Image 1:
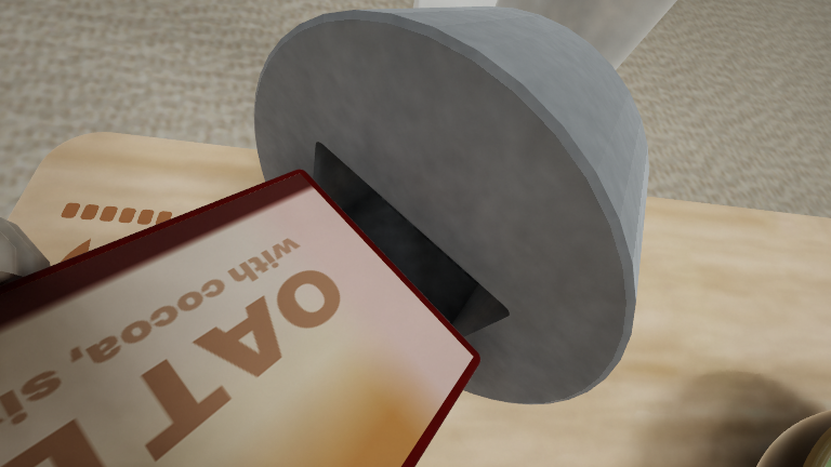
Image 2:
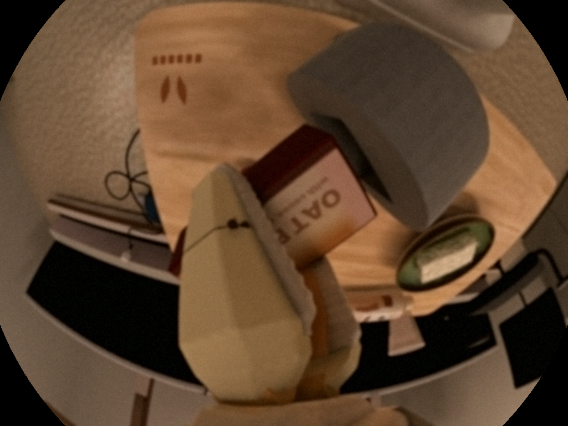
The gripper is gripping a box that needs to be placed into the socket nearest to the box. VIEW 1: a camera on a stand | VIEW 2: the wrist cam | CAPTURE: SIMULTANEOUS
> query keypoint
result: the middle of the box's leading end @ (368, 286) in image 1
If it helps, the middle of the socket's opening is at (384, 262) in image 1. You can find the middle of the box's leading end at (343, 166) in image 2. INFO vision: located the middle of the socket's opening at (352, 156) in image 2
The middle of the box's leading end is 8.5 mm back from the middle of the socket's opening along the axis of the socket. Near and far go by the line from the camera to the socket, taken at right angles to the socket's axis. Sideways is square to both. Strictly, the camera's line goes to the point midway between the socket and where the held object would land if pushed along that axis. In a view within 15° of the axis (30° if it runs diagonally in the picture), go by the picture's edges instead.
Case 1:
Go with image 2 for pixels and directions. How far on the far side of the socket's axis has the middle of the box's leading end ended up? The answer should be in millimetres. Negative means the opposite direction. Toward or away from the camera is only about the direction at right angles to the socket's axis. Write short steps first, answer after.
Image 2: leading end at (343, 166), socket at (352, 156)
Image 1: leading end at (368, 286), socket at (384, 262)
Let g be the gap along the axis, d the offset away from image 2's camera, and s the offset downward in image 2
s ≈ 0.8 mm
In image 2 it looks 8.7 mm out along the axis: 0.98 g + 0.22 d = 8.7
In image 1 it looks 1.8 mm across the axis (down is positive): 0.64 d + 0.77 s = 1.8
Solving: g = 8.5 mm, d = 1.8 mm
Answer: +1.8

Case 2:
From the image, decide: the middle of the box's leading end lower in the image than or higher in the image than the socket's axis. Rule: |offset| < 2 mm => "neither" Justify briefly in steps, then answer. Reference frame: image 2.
Leading end at (343, 166), socket at (352, 156)
Gap along the axis ≈ 8.5 mm
Pushed straight in, it lands at (353, 157)
Its miss has a component of 1.4 px toward the bottom of the picture
Scale that way ≈ 1.68 px/mm
Offset = 1.4 / 1.68 = 0.8 mm
Answer: neither

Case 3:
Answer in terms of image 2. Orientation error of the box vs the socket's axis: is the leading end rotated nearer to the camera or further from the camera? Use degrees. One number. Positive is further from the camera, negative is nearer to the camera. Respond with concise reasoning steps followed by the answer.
If it were straight, the box would be seen about 81° from end-on
It's seen about 80° from end-on
Its rear end leans 81 - 80 = 1° nearer to the camera, so its leading end points further from the camera
Answer: +1

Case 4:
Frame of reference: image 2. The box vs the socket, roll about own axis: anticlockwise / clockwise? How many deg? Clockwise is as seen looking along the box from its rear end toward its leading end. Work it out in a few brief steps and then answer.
Across its leading end, its midline runs from (316, 126) to (362, 199)
Matched to the socket, that would run from (316, 126) to (362, 199)
So it's rolled about 0°
Answer: 0°

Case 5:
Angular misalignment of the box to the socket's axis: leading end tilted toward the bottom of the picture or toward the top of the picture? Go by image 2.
Down

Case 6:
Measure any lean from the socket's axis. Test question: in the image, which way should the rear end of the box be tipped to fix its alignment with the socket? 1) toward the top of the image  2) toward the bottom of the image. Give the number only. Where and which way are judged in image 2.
2
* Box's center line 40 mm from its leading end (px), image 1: (218, 411)
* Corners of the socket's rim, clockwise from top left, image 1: (316, 138), (513, 313), (432, 351), (308, 233)
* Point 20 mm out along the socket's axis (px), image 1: (333, 309)
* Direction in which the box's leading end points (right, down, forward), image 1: [0.63, -0.49, 0.60]
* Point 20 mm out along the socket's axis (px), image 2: (328, 178)
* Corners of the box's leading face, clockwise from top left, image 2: (305, 121), (332, 132), (379, 215), (349, 187)
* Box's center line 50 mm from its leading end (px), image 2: (278, 217)
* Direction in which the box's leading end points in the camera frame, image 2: [0.78, -0.60, -0.18]
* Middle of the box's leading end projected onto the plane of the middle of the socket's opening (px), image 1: (387, 268)

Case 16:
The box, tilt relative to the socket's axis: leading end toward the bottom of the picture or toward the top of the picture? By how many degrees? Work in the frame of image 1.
Down, 4°
